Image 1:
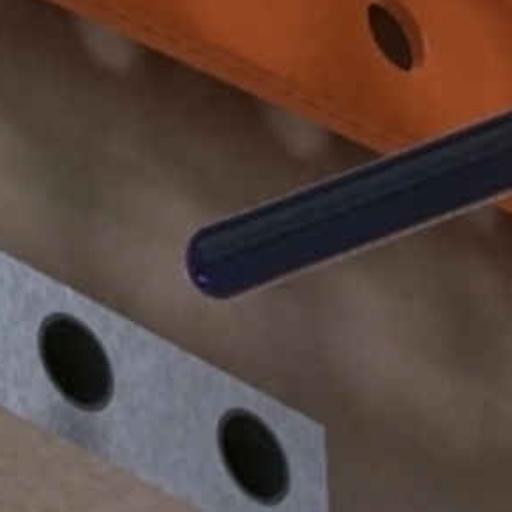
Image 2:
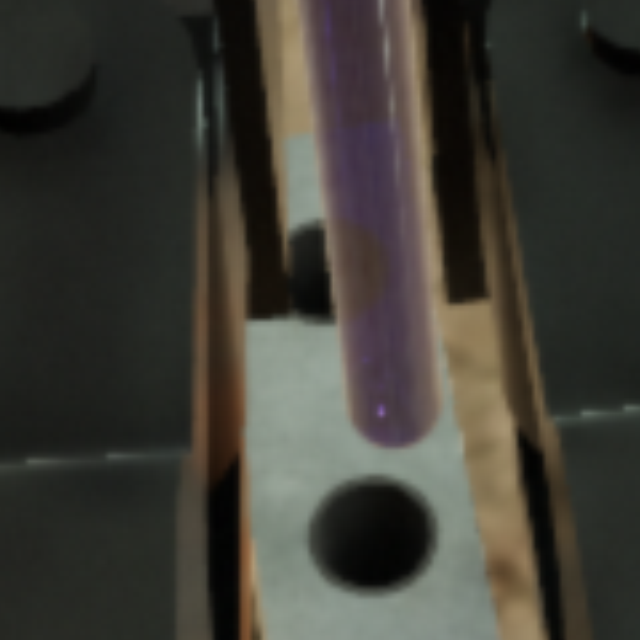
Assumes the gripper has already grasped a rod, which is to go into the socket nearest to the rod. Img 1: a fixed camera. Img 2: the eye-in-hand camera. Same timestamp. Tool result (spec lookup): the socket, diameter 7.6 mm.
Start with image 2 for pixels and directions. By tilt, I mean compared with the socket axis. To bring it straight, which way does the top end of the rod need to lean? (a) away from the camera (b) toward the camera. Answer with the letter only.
a

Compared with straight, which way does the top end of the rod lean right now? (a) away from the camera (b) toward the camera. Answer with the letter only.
b

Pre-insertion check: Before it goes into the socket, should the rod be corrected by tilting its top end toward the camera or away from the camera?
Its top end should be tilted 10° away from the camera.

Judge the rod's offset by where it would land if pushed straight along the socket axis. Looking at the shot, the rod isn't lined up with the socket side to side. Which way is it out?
Right

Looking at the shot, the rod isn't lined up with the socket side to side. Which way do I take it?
Left
